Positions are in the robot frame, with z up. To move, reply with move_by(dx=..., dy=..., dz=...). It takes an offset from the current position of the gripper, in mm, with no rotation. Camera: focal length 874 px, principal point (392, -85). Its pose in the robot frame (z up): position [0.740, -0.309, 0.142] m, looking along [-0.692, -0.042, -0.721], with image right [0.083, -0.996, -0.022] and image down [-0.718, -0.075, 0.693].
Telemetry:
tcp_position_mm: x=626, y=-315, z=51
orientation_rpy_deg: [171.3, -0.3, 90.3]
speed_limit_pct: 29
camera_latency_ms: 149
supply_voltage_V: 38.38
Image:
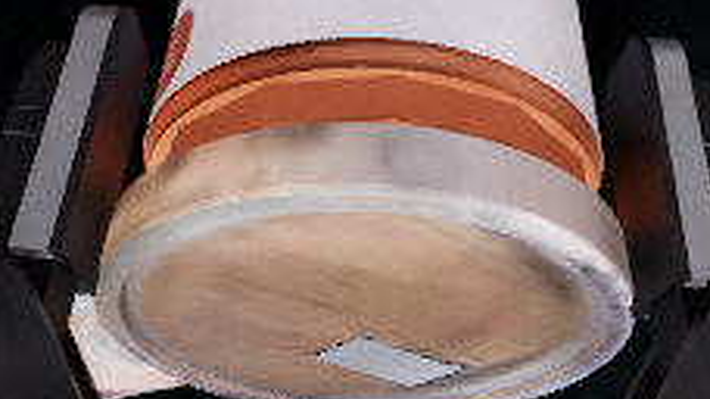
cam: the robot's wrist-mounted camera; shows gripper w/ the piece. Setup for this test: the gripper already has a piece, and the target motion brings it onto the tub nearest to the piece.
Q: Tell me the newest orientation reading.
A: [171.3, -0.3, 90.3]

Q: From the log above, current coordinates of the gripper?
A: x=626, y=-315, z=51
